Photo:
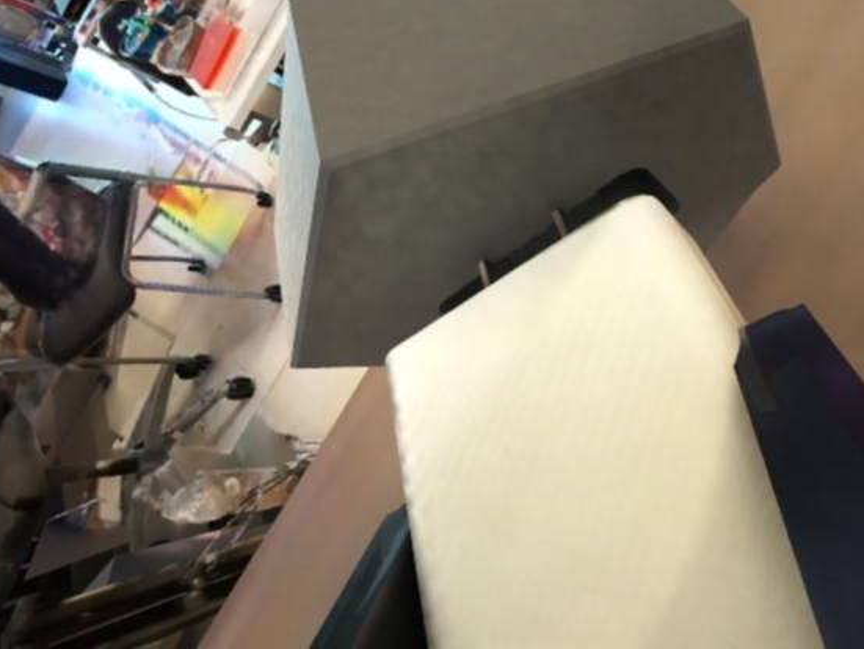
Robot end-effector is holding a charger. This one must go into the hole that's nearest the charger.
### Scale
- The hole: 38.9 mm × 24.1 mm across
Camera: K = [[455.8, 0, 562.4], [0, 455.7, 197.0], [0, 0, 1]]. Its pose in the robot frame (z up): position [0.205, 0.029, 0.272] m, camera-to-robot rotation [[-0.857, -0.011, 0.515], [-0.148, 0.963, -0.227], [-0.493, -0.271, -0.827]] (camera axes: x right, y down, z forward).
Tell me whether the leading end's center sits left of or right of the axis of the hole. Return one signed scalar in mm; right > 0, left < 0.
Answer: -4
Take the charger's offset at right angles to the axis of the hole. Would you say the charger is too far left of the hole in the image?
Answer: Yes
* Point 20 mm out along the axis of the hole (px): (623, 375)
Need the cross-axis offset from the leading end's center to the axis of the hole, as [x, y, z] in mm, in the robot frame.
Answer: [0.7, 0.5, -12.4]
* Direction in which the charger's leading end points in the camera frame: [-0.35, -0.76, 0.55]
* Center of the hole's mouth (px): (565, 256)
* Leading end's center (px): (528, 241)
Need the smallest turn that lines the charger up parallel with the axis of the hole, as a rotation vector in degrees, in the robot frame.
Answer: [-3, -3, 1]
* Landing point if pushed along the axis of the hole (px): (526, 239)
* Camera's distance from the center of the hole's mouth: 7.5 cm
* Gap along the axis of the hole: 0 mm
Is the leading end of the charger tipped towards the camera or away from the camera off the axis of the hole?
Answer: Away
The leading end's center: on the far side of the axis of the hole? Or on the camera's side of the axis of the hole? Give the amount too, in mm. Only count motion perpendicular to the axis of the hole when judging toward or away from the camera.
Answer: Camera's side, 12 mm
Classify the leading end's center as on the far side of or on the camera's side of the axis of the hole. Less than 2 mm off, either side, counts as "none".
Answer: Camera's side
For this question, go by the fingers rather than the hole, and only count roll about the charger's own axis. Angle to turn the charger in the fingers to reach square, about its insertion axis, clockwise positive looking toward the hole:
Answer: -2°
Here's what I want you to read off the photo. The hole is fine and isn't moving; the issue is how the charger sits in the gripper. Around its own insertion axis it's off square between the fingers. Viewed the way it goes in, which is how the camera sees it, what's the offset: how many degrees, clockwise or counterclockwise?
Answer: 2 degrees clockwise
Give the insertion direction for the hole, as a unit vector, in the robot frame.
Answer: [0.61, -0.79, 0.00]
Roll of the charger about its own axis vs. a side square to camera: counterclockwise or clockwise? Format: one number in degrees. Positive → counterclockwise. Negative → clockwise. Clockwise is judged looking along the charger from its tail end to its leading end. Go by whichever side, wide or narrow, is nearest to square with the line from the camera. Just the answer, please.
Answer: 24
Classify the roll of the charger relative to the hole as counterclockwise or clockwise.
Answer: Clockwise
